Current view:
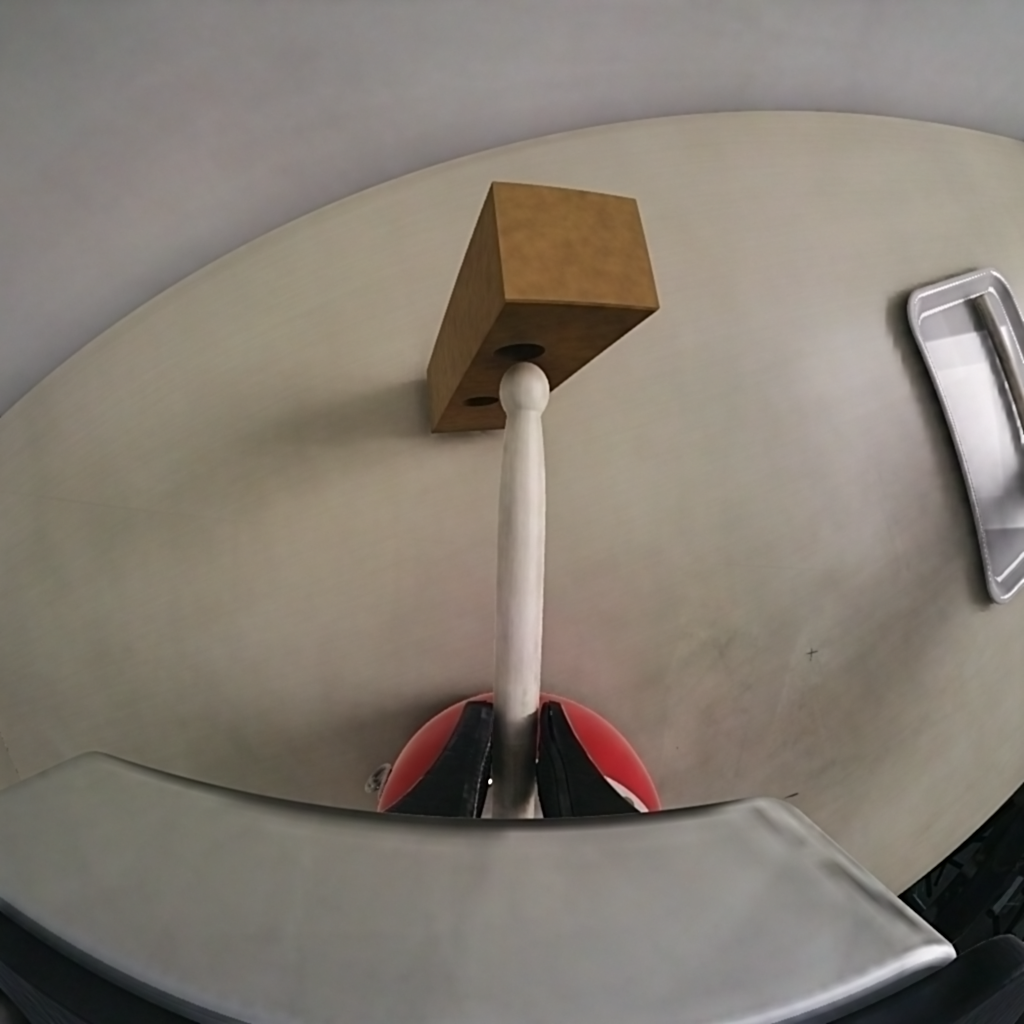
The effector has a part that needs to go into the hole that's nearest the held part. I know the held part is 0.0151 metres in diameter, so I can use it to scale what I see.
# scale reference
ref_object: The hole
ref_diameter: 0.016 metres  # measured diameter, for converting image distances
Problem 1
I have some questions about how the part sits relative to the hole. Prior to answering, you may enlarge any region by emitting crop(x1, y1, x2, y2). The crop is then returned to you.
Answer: crop(420, 290, 640, 510)
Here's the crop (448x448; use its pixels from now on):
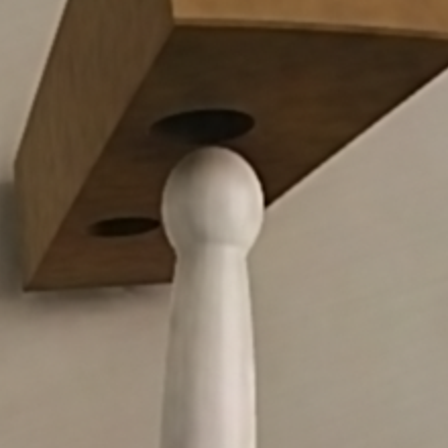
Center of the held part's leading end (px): (213,148)
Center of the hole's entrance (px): (201,128)
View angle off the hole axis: 71.4°
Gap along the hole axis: 1.8 mm
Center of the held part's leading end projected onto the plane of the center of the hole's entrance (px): (212,137)
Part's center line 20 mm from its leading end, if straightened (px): (227,276)

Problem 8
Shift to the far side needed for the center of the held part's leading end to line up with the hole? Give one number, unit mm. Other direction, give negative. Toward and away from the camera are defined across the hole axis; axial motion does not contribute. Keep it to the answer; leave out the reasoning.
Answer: -5.1

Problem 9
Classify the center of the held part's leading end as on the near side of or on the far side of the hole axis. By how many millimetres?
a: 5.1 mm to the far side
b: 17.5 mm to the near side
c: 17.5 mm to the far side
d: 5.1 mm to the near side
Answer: a

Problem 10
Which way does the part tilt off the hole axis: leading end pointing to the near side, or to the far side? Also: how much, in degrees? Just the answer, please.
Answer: 0.6° to the far side

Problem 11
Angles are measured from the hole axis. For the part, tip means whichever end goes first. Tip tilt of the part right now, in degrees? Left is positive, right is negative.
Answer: -7.2°
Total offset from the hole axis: 5.4 mm
